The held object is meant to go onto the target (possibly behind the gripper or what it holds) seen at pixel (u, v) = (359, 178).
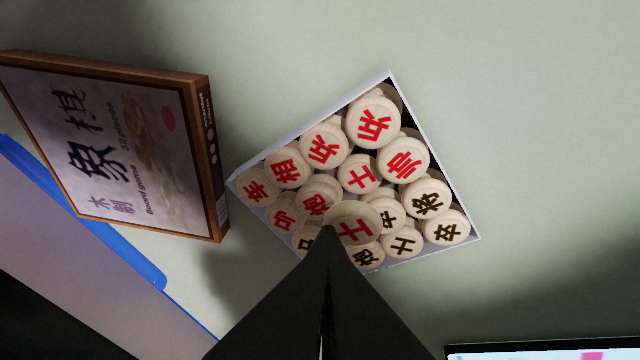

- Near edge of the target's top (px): (360, 159)
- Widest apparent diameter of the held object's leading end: 54 px
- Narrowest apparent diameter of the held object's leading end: 35 px
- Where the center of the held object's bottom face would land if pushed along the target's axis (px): (355, 176)
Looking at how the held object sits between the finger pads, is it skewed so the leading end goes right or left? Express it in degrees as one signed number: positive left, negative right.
-4.5
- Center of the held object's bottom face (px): (353, 217)
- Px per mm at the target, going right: 1.7
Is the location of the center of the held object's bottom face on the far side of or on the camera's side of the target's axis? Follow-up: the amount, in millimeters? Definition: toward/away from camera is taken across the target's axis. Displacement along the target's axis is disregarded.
0.9 mm to the camera's side
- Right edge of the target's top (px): (381, 179)
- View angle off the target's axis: 33.0°
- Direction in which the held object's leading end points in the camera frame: [0.14, -0.66, 0.74]
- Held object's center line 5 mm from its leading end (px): (352, 225)
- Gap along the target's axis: 35.1 mm
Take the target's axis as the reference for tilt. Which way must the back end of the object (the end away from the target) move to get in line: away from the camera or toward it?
Toward it
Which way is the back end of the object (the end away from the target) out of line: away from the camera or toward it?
Away from the camera
